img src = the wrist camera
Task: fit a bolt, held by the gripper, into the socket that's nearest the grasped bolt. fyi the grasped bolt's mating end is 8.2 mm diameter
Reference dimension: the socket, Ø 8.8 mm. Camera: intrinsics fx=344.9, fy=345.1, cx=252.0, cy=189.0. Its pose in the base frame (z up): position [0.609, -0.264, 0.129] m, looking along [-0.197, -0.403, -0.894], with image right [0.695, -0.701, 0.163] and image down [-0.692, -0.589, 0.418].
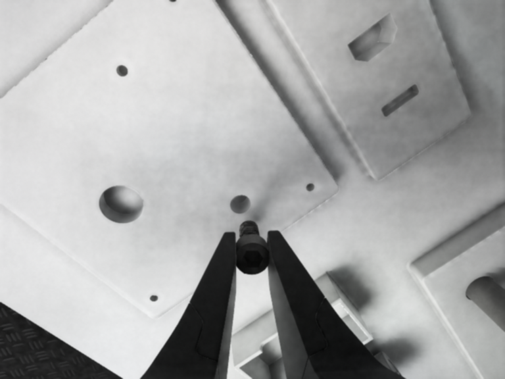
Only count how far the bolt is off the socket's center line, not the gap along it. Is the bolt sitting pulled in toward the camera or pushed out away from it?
Pushed out away from the camera, 9.5 mm.

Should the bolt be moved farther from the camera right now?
No

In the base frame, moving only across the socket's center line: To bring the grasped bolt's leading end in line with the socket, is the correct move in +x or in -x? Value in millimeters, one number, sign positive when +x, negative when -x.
4.7

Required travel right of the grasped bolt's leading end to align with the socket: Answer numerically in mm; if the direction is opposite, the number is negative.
-0.3

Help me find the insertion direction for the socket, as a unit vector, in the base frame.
[0.00, 0.00, -1.00]

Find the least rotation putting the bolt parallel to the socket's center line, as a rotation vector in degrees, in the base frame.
[11, -2, 0]

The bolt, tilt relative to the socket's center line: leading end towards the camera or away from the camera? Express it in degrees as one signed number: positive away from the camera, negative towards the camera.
10

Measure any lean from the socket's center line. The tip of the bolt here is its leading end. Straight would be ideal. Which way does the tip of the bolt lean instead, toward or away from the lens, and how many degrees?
Away from the lens, 10°

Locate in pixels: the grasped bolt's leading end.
(248, 228)

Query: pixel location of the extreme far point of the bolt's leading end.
(250, 237)

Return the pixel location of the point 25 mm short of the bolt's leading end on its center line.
(251, 255)

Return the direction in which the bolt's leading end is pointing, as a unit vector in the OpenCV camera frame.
[-0.06, -0.27, 0.96]

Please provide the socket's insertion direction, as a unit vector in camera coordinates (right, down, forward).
[-0.16, -0.42, 0.89]

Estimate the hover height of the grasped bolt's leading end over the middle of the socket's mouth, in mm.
5.6 mm

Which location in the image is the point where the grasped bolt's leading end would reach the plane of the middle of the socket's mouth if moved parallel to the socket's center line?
(246, 222)

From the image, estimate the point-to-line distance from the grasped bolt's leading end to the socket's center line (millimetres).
9.5 mm
